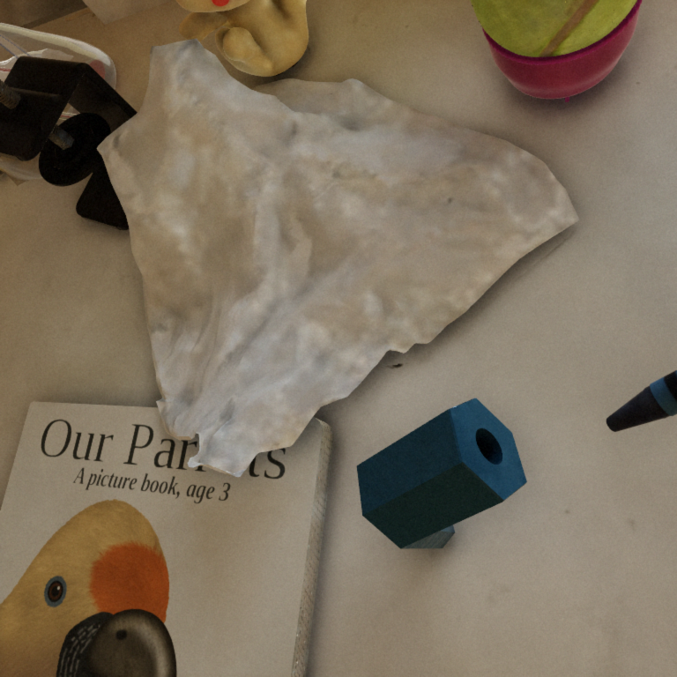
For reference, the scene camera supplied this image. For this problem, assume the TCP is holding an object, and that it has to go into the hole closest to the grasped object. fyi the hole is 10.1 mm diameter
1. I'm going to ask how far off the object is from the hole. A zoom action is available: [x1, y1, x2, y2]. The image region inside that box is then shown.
[417, 300, 677, 560]
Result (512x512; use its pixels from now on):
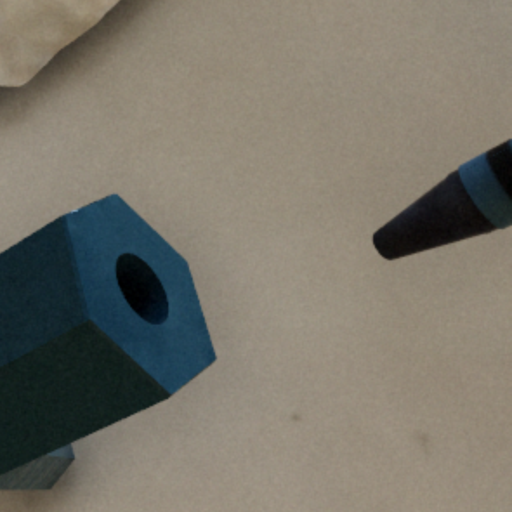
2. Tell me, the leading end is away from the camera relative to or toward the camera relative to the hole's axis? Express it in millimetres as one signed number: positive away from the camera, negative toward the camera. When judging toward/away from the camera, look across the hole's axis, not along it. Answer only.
+0.8
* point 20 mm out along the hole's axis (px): x=269, y=219
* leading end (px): x=379, y=248
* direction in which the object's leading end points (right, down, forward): [-0.62, 0.53, 0.58]
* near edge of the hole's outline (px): x=124, y=296
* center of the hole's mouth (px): x=142, y=288
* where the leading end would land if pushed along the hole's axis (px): x=178, y=346
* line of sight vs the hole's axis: 60°
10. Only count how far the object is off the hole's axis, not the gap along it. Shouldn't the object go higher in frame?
Yes
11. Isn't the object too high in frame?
No
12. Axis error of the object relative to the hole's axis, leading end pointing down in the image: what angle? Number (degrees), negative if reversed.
+1
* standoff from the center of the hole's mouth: 29.2 mm
